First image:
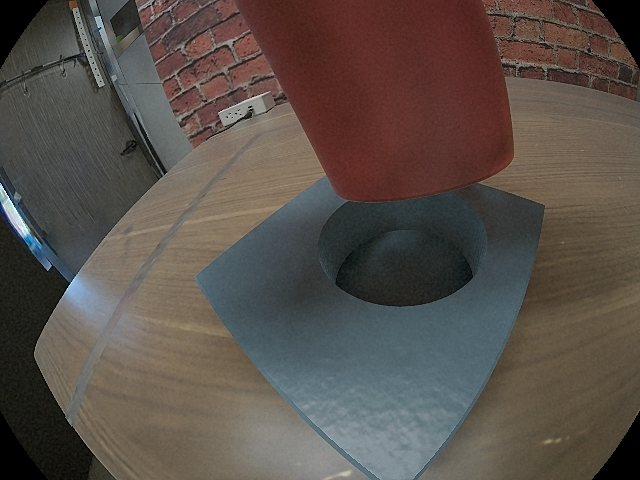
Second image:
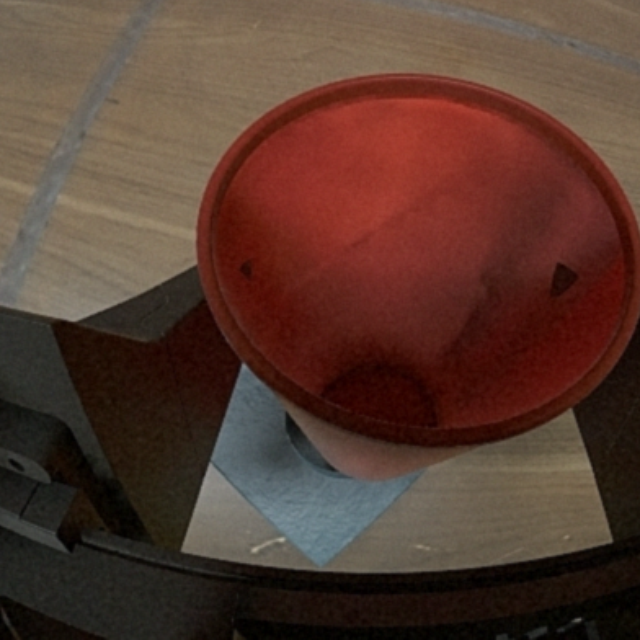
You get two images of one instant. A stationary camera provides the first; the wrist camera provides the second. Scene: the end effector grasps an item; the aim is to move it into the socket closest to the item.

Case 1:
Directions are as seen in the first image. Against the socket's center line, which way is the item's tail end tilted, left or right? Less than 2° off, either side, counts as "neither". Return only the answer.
Left
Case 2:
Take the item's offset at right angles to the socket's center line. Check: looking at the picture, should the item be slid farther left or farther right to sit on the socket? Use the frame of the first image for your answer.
Farther left
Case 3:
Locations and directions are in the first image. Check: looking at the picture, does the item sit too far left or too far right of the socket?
Too far right
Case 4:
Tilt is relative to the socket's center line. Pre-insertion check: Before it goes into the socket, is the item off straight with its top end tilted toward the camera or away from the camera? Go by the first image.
Its top end is tilted 14° away from the camera.
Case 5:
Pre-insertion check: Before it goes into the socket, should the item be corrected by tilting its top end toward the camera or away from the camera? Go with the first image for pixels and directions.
Its top end should be tilted 14° toward the camera.
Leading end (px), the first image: (422, 164)
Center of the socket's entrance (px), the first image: (401, 230)
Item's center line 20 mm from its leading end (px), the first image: (400, 93)
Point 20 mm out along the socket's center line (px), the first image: (396, 177)
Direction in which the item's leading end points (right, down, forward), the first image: [0.36, 0.84, 0.40]
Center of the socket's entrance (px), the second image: (349, 419)
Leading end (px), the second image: (375, 422)
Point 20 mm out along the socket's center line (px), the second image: (355, 420)
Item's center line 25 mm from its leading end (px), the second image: (380, 405)
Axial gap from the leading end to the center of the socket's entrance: 23.2 mm
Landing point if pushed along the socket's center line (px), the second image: (365, 420)
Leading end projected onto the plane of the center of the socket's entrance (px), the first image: (424, 227)
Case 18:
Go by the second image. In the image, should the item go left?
Yes
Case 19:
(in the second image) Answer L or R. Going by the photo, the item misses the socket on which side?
R
